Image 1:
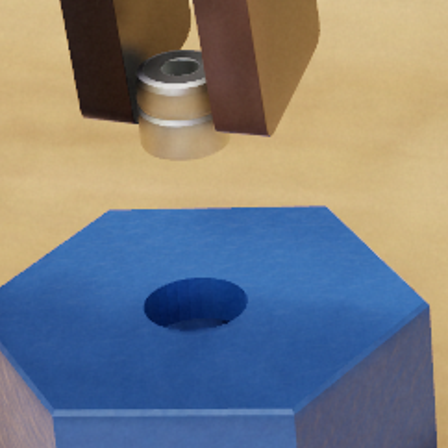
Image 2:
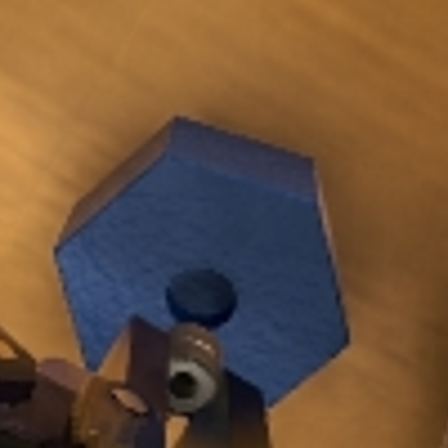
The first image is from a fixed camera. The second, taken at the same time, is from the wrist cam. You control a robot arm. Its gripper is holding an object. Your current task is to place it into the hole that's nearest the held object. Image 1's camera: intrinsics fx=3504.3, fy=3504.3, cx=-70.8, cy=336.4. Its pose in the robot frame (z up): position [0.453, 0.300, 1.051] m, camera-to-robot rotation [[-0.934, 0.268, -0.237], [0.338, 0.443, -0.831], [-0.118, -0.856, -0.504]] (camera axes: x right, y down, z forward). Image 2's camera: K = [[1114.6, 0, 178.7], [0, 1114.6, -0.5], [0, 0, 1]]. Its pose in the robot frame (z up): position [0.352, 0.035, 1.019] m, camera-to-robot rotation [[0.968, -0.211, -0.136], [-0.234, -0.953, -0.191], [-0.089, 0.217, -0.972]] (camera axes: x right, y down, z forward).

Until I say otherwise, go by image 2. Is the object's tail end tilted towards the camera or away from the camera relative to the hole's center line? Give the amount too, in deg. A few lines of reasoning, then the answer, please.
If it were straight, the object would be seen about 30° from end-on
It's seen about 31° from end-on
Its tail end leans 31 - 30 = 1° away from the camera, so its leading end points towards the camera
=> 1° away

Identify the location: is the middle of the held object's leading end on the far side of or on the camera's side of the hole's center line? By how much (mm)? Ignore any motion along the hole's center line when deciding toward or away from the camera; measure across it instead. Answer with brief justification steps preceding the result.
Image 2: leading end at (189, 352), hole at (201, 299)
Image 1: leading end at (185, 141), hole at (195, 303)
Let g be the gap along the axis, d the offset away from image 2's camera, and s the offset to the right in image 2
s ≈ -0.7 mm
In image 2 it looks 8.8 mm out along the axis: 0.47 g + 0.88 d = 8.8
In image 1 it looks 20.0 mm out along the axis: 0.86 g + 0.5 d = 20.0
Solving: g = 25.3 mm, d = -3.5 mm
=> 3.5 mm to the camera's side

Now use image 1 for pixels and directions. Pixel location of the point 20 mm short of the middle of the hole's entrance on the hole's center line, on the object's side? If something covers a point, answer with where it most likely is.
(182, 165)

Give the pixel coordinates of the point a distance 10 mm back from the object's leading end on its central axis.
(180, 67)

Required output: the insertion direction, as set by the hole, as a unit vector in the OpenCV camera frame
[0.12, 0.86, 0.50]

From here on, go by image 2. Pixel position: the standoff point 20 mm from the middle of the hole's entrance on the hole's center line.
(193, 355)

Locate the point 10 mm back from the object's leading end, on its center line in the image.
(183, 386)

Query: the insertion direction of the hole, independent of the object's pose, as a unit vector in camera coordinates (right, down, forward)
[0.09, -0.22, 0.97]

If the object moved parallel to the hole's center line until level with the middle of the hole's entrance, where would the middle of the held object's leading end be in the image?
(200, 282)

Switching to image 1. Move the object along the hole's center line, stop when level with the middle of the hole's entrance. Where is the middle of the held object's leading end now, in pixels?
(201, 316)
